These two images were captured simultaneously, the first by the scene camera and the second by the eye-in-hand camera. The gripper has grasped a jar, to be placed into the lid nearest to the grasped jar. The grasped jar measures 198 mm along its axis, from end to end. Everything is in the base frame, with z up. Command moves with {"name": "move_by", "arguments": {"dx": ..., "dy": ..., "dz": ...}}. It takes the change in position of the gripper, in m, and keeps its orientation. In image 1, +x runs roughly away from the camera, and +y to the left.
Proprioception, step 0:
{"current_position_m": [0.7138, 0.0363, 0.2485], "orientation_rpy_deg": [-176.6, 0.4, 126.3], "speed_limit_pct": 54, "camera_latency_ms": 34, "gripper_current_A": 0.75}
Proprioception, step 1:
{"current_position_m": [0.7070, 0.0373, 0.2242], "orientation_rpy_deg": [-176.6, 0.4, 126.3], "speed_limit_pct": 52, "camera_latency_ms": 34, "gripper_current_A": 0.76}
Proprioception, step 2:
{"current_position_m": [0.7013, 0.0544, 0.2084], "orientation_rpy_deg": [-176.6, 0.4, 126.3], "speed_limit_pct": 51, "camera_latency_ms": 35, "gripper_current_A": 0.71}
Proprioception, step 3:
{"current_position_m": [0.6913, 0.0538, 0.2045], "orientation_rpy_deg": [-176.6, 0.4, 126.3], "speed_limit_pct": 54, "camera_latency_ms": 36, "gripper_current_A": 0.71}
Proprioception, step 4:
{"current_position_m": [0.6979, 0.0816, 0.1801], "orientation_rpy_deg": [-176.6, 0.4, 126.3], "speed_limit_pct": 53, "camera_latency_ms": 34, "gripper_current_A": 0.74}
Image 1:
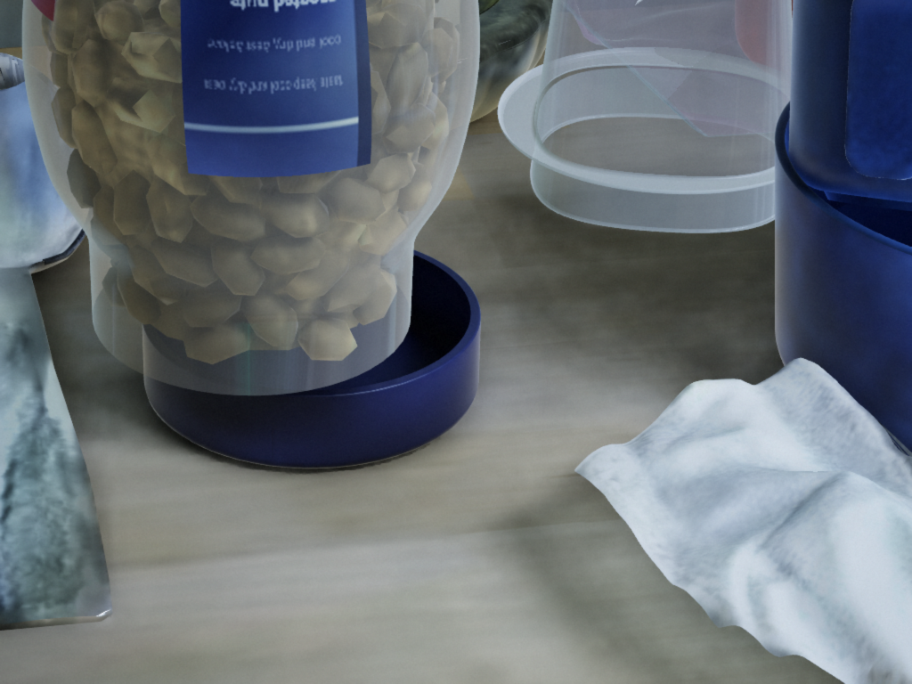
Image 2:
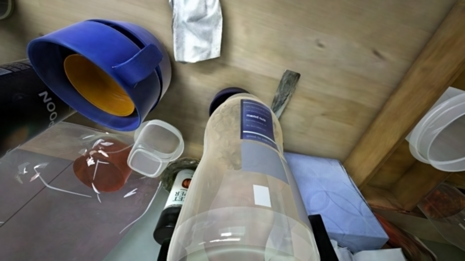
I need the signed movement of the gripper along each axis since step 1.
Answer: [-0.0091, 0.0443, -0.0441]

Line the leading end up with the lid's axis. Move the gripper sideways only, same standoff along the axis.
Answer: {"name": "move_by", "arguments": {"dx": 0.0055, "dy": -0.0120, "dz": 0.0000}}

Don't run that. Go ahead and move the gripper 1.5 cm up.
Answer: {"name": "move_by", "arguments": {"dx": 0.0000, "dy": 0.0000, "dz": 0.0150}}
